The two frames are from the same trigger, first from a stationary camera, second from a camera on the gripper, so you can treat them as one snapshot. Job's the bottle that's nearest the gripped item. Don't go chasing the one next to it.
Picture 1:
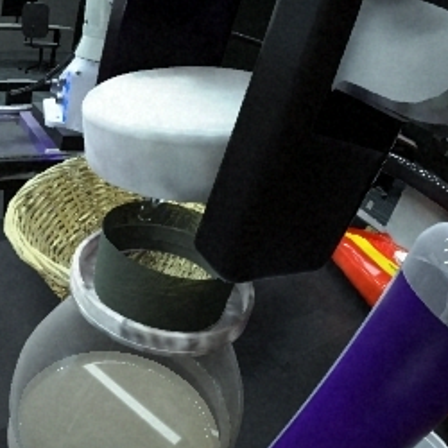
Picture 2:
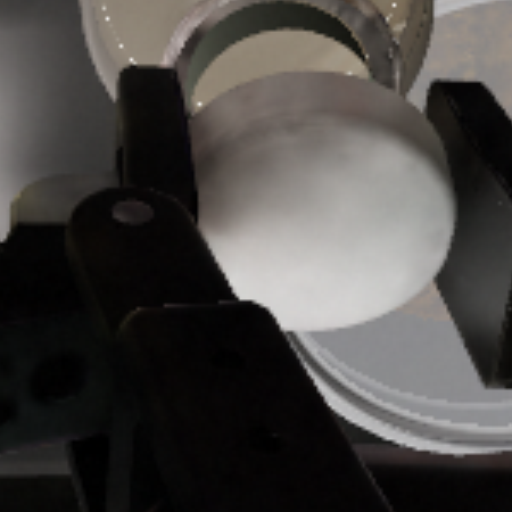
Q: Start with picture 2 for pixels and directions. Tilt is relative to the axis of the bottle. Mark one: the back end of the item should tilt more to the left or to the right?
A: right
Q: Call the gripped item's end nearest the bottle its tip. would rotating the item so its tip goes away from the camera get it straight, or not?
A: yes
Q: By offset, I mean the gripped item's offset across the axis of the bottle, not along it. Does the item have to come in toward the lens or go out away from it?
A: in
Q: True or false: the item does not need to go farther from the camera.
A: True
